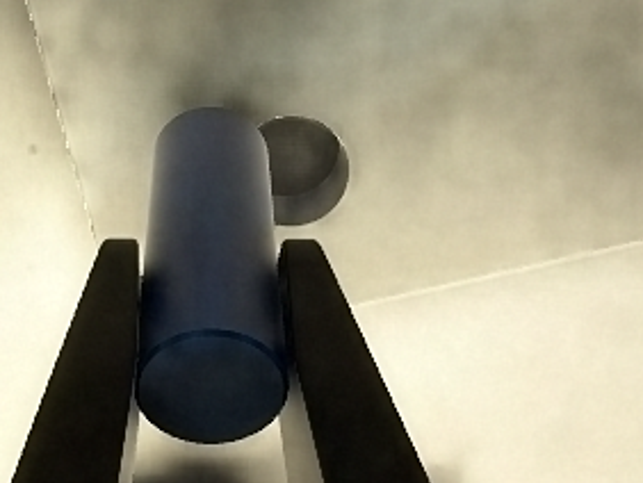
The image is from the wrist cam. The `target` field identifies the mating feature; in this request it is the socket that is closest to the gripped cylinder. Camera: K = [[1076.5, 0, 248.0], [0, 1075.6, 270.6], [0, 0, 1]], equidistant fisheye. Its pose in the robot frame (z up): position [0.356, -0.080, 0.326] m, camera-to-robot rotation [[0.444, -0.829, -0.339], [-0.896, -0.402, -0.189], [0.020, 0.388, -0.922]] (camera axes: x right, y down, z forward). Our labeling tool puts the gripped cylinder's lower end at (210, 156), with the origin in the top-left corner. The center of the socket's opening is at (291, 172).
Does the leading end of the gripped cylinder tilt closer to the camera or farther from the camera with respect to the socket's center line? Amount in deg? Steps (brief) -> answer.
Leading end at (210, 156)
30 mm back along its center line: (210, 282)
If it were straight, that would be at (206, 231)
The difference has a component of 53.7 px farther from the camera
At about 8.0 px/mm, that's 53.7 / 8.0 = 6.7 mm
Its tail end leans asin(6.7 / 30) = 13° that way, so its leading end points closer to the camera
Answer: closer, 13°

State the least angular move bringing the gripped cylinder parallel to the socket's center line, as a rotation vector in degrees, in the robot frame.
[-6, 11, 0]

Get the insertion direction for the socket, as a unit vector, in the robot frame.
[0.00, 0.00, -1.00]

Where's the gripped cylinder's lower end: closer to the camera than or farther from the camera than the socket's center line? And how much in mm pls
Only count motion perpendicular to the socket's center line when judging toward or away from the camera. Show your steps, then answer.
Leading end at (210, 156), socket at (291, 172)
Gap along the axis ≈ 5.3 mm
Pushed straight in, it lands at (210, 145)
Its miss has a component of 32.5 px closer to the camera
Scale that way ≈ 6.55 px/mm
Offset = 32.5 / 6.55 = 5.0 mm
Answer: closer, 5.0 mm

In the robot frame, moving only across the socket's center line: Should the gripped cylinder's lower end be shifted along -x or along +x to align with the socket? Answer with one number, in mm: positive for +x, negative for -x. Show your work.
Move right ≈ 11.5 mm, along [0.51, -0.86, 0.00]
Move farther from the camera ≈ 5.0 mm, along [-0.86, -0.51, 0.00]
x: 11.5 × 0.51 + 5.0 × -0.86 = 1.6 mm
Answer: 1.6

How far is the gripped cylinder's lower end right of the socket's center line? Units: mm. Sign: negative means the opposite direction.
-11.5

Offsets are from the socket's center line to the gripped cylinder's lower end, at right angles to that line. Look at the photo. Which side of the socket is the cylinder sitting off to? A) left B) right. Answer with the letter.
A
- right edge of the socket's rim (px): (349, 167)
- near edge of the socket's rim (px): (288, 116)
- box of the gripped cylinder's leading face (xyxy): [153, 105, 267, 204]
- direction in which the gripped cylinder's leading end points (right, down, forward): [-0.03, -0.58, 0.81]
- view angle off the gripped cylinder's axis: 30°
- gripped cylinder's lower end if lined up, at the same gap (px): (294, 183)
